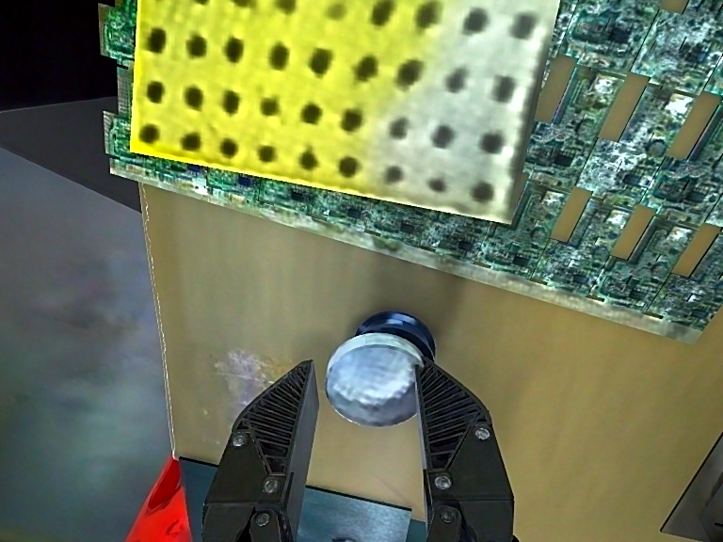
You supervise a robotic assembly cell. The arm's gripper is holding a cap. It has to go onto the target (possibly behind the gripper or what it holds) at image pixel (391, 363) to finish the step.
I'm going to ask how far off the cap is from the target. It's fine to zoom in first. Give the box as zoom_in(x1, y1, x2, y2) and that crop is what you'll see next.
zoom_in(290, 270, 500, 480)
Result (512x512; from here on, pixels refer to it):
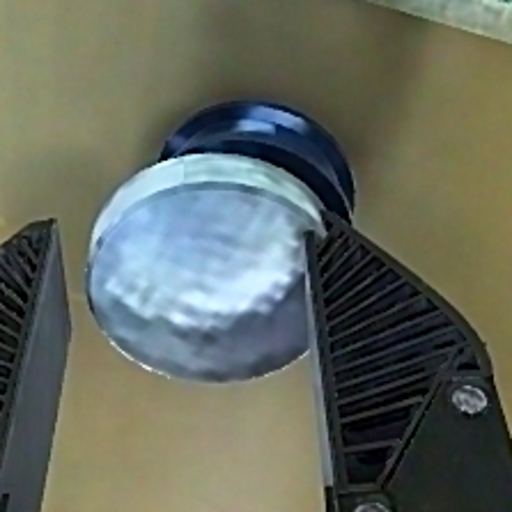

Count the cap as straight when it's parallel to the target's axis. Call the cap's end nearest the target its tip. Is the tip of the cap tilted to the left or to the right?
The tip is tilted to the left.

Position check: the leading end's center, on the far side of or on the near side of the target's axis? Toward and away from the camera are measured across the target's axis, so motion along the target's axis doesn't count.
Far side

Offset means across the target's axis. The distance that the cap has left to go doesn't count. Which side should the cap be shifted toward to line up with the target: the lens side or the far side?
the lens side

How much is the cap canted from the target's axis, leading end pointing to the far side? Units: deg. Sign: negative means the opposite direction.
2
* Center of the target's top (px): (246, 228)
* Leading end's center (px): (213, 256)
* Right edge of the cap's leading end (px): (335, 273)
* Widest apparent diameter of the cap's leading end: 248 px
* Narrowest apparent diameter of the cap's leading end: 196 px
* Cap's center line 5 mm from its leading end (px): (214, 274)
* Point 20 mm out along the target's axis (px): (232, 298)
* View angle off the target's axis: 39 degrees
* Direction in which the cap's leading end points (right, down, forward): [0.02, -0.44, 0.90]

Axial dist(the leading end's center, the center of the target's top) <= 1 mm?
No
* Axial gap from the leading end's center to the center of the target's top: 9 mm
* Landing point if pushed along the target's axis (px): (221, 226)
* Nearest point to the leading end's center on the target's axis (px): (240, 259)
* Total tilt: 9 degrees
